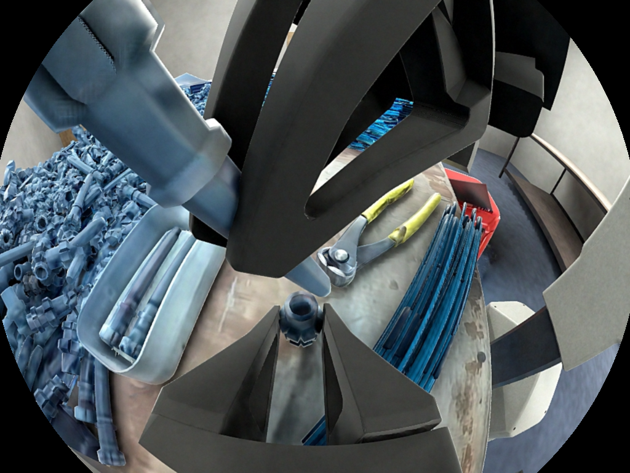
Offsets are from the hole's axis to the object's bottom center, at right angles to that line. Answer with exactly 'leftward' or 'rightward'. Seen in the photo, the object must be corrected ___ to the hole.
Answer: leftward
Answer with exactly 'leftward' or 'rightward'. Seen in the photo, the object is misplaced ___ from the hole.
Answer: rightward
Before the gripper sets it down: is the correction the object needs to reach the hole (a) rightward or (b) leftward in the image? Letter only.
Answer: b
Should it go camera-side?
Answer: Yes.
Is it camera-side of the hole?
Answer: No.
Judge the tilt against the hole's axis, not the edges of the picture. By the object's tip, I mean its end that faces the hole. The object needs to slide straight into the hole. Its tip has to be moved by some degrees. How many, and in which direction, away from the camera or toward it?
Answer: 18 degrees, toward the camera.
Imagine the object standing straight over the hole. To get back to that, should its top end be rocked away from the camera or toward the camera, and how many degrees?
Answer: Away from the camera, 18 degrees.
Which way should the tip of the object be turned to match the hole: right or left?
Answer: Left
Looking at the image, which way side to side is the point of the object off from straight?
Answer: Right
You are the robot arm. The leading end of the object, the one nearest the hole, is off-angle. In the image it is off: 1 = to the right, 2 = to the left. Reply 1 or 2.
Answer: 1
